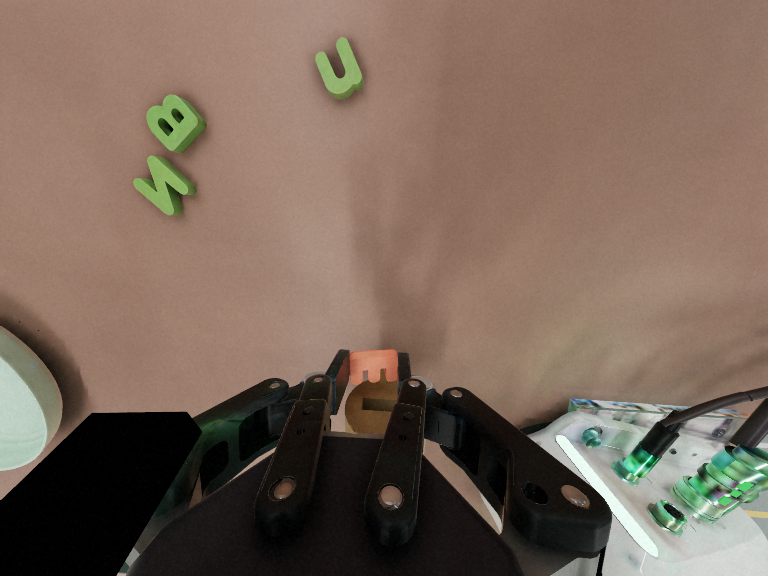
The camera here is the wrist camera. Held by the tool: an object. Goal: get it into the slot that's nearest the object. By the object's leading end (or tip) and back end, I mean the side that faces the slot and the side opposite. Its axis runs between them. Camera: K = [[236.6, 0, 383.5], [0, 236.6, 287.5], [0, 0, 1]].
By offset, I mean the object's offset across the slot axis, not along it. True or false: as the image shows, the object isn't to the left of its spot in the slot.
False
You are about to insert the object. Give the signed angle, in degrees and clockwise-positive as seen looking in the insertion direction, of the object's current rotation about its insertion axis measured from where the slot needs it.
-11°
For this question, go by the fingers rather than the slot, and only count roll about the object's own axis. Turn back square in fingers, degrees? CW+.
+11°
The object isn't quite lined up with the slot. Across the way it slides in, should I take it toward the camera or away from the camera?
toward
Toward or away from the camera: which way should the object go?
Toward the camera
